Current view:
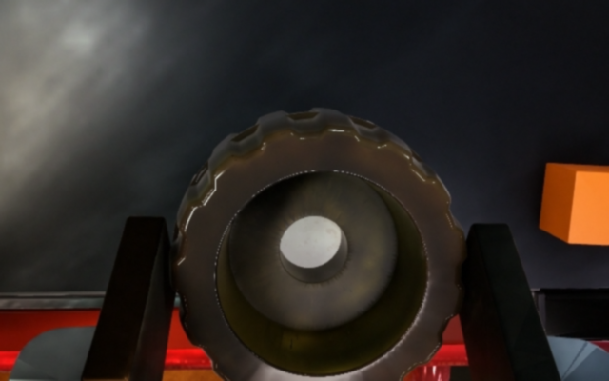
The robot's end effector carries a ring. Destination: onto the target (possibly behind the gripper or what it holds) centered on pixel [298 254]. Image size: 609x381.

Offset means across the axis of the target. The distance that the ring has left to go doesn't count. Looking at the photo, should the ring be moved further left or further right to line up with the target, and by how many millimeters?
Further left, 3.7 mm

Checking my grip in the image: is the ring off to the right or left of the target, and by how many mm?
Right, 3.7 mm

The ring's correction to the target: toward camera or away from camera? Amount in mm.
Away from camera, 5.9 mm.
